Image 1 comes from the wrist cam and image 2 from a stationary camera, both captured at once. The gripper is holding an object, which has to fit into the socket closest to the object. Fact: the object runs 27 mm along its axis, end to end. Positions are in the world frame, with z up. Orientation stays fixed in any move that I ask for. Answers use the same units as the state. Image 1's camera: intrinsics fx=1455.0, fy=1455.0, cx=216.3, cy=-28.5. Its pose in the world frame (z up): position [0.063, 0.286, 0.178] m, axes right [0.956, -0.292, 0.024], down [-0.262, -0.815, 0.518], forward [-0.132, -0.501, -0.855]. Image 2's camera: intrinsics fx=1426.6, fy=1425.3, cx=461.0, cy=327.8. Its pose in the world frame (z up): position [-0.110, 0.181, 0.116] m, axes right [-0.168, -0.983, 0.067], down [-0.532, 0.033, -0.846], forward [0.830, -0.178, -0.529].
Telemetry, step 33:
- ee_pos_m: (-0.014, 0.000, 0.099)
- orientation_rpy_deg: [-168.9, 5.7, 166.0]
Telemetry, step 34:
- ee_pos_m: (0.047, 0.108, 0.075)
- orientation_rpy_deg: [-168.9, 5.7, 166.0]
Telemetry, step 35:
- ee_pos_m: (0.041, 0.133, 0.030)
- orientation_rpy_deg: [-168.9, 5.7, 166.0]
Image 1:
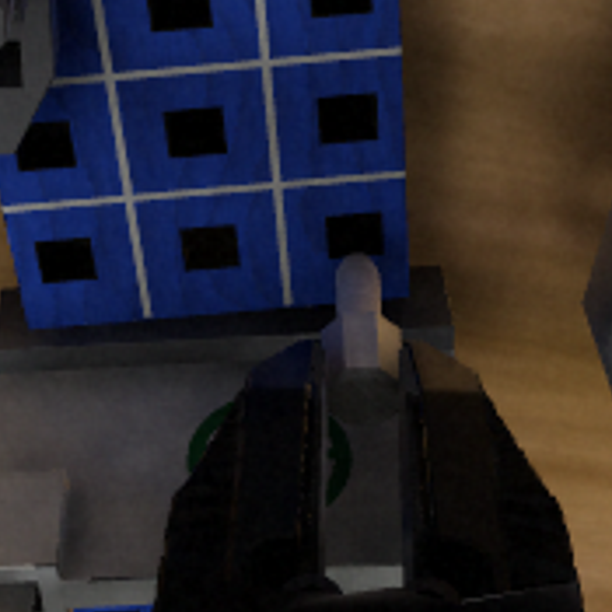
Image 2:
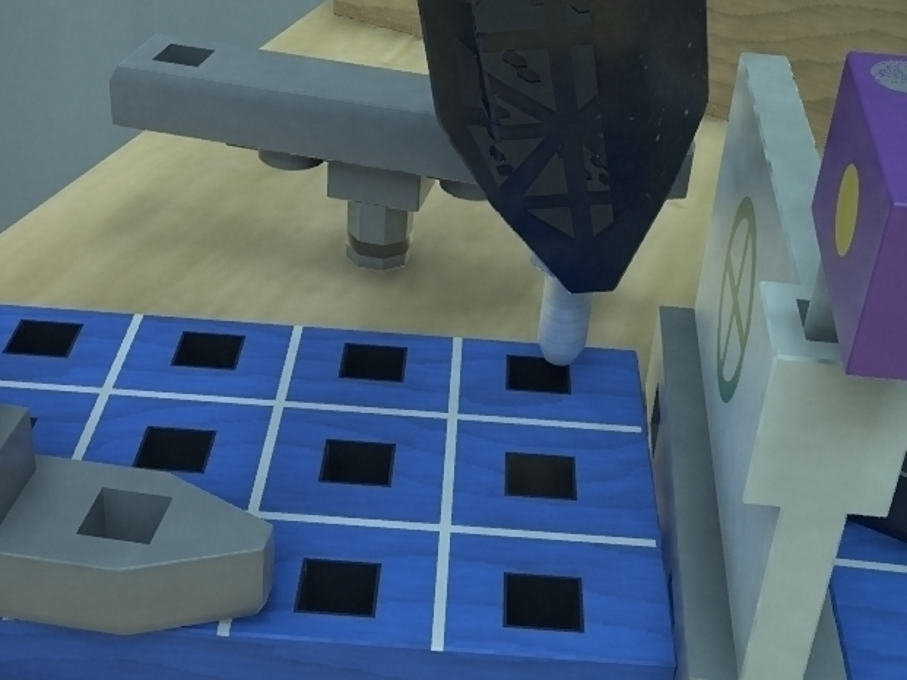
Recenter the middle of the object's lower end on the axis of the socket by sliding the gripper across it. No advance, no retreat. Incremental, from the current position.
(0.001, 0.002, 0.000)
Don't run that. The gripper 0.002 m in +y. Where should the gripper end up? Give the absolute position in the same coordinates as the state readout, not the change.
(0.041, 0.135, 0.030)
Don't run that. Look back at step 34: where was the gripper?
(0.047, 0.108, 0.075)
